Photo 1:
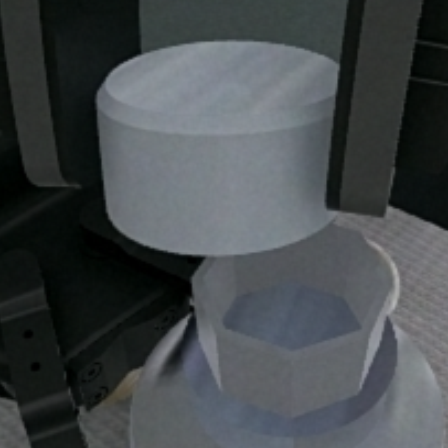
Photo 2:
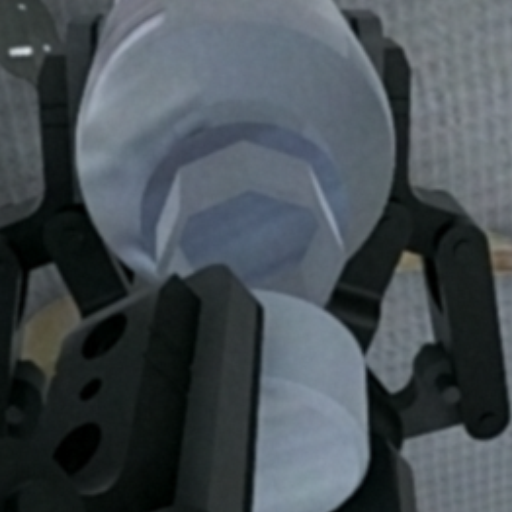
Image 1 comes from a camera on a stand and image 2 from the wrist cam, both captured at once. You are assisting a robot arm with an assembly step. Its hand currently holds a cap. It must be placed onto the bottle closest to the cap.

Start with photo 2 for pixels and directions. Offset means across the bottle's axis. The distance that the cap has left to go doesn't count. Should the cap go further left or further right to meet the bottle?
right
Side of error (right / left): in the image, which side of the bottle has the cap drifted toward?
Left
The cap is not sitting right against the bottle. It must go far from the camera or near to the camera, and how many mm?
Near to the camera, by 13.9 mm.
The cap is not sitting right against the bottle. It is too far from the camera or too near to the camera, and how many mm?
Too far from the camera, by 13.9 mm.
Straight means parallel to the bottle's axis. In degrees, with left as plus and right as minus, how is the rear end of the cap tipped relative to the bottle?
+8°
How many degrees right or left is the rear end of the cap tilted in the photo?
8° left.
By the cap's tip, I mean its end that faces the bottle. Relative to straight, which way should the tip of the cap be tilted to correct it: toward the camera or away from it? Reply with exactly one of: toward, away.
away
